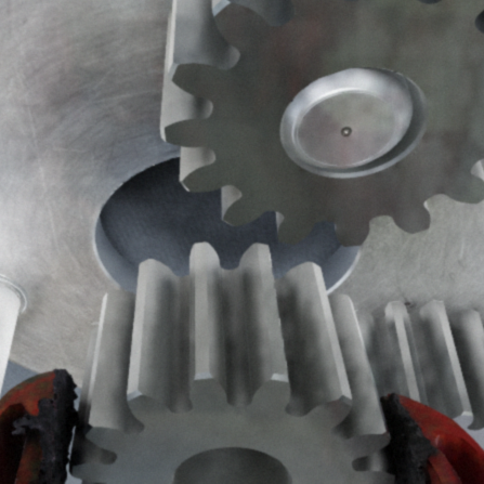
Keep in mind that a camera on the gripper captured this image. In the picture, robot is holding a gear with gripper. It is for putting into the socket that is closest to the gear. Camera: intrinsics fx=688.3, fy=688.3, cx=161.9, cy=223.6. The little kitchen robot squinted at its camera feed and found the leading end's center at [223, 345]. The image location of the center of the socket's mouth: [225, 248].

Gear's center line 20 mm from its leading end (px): [229, 451]
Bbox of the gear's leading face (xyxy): [91, 240, 359, 428]
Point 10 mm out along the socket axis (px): [226, 291]
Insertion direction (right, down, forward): [0.05, -0.75, 0.66]
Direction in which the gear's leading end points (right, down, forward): [0.03, -0.58, 0.81]
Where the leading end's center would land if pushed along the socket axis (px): [222, 223]
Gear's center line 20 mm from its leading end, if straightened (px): [225, 468]
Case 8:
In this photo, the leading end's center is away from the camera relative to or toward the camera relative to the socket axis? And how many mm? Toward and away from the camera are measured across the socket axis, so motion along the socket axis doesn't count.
Toward, 7 mm
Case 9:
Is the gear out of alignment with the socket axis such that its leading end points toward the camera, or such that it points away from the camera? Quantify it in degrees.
Away, 13°
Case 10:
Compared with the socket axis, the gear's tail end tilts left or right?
Right
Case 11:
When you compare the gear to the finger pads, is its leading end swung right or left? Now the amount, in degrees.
0°
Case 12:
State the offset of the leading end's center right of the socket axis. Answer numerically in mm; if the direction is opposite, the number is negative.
-1
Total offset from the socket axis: 7 mm
